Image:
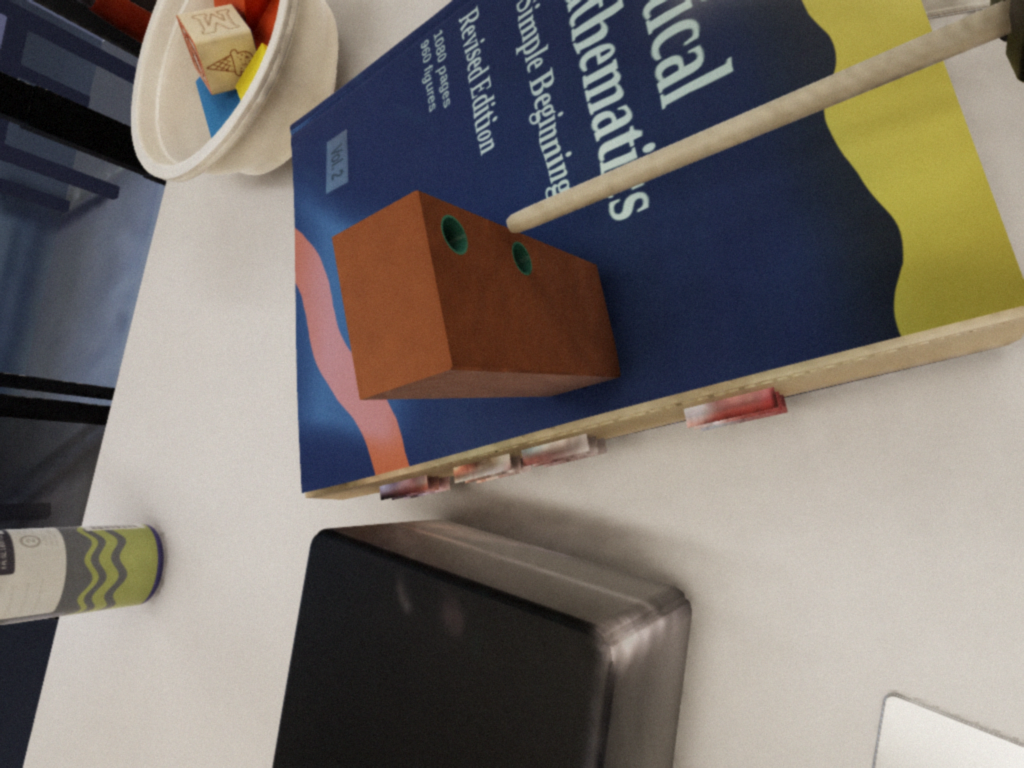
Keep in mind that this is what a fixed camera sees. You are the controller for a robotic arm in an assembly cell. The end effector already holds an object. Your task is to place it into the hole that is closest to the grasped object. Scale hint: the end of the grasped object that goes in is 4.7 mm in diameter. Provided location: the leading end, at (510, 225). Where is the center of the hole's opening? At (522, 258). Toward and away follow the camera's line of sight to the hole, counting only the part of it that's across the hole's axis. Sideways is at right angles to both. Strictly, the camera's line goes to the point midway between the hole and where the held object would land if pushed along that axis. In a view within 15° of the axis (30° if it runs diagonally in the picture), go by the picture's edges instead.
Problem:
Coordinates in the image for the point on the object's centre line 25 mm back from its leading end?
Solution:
(613, 182)
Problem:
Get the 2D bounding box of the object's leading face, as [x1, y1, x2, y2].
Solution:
[505, 216, 515, 235]
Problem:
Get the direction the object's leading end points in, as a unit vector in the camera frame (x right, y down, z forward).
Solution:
[-0.86, 0.24, 0.45]
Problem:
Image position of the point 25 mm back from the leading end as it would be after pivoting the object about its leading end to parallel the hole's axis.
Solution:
(609, 179)
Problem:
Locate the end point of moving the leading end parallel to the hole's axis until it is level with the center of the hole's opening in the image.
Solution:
(502, 229)
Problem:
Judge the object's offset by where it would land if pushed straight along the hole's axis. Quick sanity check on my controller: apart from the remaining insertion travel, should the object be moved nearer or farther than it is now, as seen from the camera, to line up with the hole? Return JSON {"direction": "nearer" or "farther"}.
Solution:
{"direction": "farther"}
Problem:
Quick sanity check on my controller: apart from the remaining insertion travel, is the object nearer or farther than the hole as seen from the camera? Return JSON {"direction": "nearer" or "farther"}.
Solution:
{"direction": "nearer"}
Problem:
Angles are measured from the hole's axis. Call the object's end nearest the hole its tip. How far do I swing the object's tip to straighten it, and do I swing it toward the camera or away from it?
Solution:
4.0°, away from the camera
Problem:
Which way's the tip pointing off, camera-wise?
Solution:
Toward the camera.
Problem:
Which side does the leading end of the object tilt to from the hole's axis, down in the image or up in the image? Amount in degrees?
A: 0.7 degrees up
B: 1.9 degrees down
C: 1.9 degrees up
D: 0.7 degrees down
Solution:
C
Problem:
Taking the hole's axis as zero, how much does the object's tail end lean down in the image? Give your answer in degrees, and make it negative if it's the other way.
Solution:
1.9
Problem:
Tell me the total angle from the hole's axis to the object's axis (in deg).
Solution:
4.4
